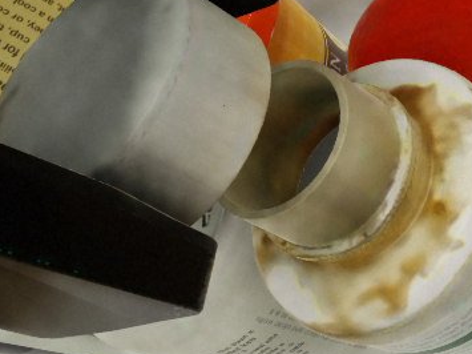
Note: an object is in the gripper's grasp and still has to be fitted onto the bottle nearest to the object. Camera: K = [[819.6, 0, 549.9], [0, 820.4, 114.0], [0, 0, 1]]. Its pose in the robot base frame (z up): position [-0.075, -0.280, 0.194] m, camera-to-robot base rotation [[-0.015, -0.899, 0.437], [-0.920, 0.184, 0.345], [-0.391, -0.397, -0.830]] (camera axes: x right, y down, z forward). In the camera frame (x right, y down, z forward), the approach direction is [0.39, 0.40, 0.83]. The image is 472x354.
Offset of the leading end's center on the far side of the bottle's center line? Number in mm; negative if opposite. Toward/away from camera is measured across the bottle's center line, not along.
-3.1
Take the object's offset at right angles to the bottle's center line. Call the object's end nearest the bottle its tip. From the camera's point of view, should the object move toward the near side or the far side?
Toward the far side.
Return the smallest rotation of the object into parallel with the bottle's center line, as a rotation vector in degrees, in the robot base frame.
[3, -4, 0]
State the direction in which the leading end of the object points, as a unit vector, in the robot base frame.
[-0.07, -0.06, -1.00]
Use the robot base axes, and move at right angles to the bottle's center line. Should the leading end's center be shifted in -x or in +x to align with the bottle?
+x
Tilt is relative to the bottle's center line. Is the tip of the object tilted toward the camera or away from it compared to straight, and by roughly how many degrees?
Toward the camera, 4.9°
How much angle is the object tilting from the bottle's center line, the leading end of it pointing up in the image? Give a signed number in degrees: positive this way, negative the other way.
-1.6
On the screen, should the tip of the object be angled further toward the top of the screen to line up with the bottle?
Yes
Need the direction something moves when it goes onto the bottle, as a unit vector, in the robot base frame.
[0.00, 0.00, -1.00]
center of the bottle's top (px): x=274, y=135
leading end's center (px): x=173, y=132
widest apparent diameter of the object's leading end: 267 px
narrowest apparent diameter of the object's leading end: 145 px
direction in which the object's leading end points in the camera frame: [0.44, 0.45, 0.78]
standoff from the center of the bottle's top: 14.9 mm
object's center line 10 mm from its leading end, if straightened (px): x=92, y=93
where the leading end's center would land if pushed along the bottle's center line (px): x=268, y=179
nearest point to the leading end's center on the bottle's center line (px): x=182, y=83
